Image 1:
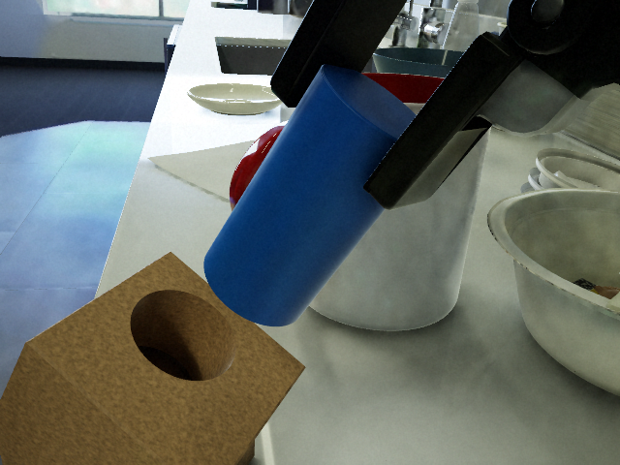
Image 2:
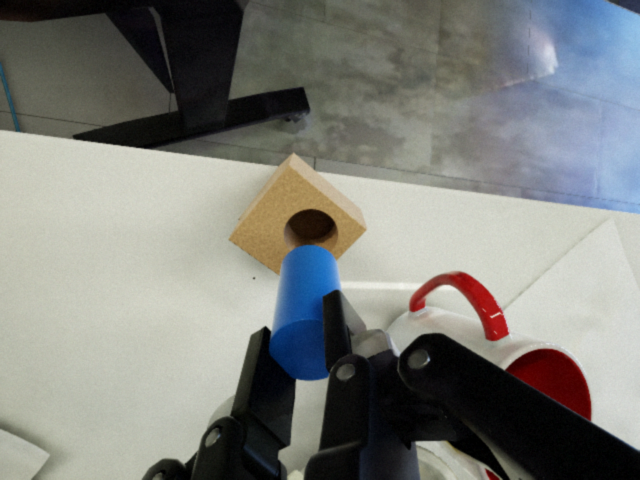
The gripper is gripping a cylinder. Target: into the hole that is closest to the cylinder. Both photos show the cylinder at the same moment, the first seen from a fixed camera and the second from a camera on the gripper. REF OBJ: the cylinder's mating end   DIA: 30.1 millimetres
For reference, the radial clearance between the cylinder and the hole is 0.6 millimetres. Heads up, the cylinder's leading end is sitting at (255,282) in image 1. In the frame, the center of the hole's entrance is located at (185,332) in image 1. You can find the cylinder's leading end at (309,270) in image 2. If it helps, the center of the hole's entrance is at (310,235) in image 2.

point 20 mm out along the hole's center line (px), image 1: (216,287)
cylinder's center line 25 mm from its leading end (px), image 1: (303,215)
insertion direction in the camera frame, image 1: [-0.51, 0.69, 0.51]
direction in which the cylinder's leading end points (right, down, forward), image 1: [-0.52, 0.70, 0.49]
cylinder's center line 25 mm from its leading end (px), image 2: (309,299)
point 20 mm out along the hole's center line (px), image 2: (310,250)
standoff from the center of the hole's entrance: 25.1 mm
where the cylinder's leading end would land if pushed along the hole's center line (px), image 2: (310,249)
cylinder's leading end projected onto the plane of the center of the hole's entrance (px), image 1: (214,339)
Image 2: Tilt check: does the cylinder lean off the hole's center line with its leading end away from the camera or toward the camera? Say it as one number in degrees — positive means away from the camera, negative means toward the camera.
-0.5
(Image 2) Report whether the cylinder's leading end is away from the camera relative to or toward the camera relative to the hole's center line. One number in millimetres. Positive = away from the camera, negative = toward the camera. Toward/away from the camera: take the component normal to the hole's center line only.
+8.9
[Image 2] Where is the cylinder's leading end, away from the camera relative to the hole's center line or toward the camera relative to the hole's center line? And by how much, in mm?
away, 8.9 mm
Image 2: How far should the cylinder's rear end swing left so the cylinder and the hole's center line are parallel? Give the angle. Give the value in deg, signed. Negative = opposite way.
+1.2
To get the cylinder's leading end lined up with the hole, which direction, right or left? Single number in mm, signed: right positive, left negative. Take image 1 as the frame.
-7.8
